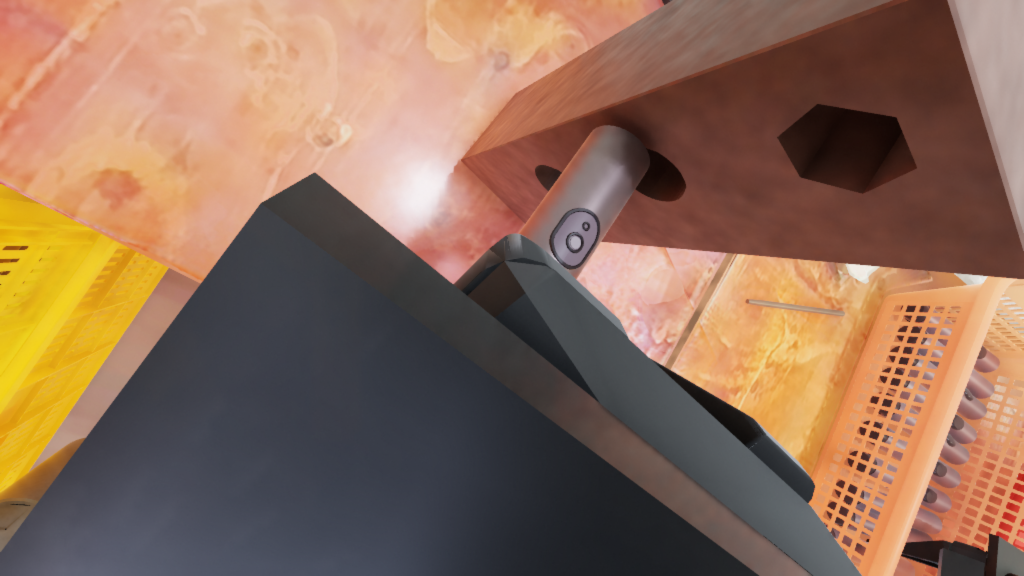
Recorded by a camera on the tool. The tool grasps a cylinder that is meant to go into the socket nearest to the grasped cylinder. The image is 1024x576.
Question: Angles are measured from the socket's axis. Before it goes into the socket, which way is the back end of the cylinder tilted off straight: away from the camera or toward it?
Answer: The back end is tilted 6° toward the camera.
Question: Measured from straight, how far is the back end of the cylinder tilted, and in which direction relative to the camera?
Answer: 6°, toward the camera
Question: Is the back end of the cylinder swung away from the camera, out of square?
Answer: No
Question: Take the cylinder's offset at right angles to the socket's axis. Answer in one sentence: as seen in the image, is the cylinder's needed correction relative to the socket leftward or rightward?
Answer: Its needed correction is rightward.
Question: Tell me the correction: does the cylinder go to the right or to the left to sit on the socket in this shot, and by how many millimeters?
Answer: To the right, 12.9 millimeters
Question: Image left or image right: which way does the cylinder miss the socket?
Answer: Image left
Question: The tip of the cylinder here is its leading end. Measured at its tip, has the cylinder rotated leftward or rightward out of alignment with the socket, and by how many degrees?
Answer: Leftward, 3°
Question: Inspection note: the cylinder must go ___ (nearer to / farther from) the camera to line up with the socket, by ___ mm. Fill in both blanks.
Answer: Farther from, 8.5 mm
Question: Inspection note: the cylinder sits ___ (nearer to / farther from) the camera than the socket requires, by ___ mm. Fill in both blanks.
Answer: Nearer to, 8.5 mm
